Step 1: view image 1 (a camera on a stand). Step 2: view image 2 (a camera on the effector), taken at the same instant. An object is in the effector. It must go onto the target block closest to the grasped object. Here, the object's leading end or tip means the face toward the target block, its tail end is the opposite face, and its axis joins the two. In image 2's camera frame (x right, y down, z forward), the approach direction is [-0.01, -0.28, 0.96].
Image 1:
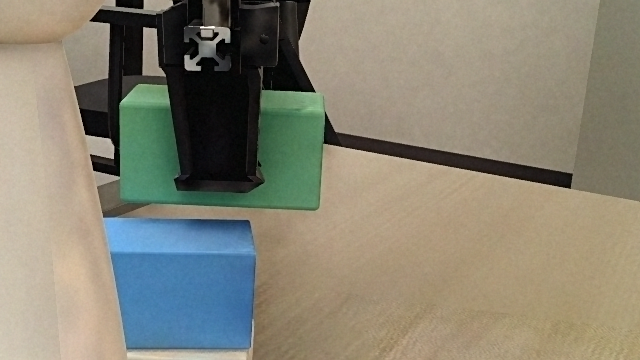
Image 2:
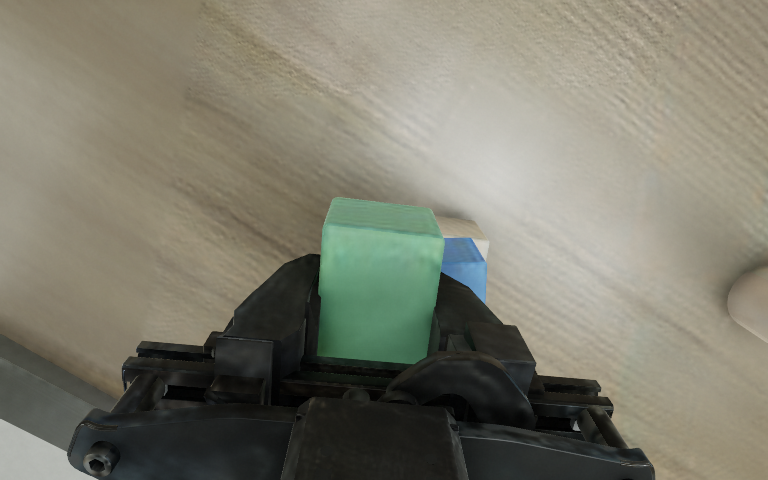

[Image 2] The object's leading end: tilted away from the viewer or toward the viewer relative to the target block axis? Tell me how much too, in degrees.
toward, 1 degree

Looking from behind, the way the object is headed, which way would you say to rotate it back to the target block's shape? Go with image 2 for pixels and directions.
Counterclockwise.

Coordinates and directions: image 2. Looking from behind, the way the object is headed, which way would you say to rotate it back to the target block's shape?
Counterclockwise.
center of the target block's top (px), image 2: (442, 347)
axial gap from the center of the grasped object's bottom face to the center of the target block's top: 5.6 mm
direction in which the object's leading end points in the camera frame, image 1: [-0.06, 0.96, 0.28]
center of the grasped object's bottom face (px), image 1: (224, 192)
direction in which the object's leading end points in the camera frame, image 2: [-0.02, -0.30, 0.95]
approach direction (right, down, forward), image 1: [-0.07, 0.96, 0.27]
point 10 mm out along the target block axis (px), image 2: (445, 362)

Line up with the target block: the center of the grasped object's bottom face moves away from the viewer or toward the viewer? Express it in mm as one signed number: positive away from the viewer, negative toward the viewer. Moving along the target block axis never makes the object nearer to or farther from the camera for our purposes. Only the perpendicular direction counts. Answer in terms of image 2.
23.9

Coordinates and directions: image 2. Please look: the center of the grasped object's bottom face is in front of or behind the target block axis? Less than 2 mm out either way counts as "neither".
in front
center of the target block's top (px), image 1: (149, 233)
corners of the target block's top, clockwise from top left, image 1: (46, 215), (250, 218), (259, 252), (31, 250)
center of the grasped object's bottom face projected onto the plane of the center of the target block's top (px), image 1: (223, 210)
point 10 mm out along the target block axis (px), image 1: (150, 199)
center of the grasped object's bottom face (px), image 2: (373, 293)
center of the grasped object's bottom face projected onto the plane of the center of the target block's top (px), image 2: (373, 286)
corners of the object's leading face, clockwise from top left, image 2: (332, 195), (433, 205), (409, 380), (318, 372)

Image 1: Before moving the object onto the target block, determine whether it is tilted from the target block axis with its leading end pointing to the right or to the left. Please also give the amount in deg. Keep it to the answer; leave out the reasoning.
right, 1 degree

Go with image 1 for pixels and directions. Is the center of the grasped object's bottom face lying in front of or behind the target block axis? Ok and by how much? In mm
behind, 22.3 mm

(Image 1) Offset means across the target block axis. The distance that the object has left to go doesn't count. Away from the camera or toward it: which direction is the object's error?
Away from the camera.
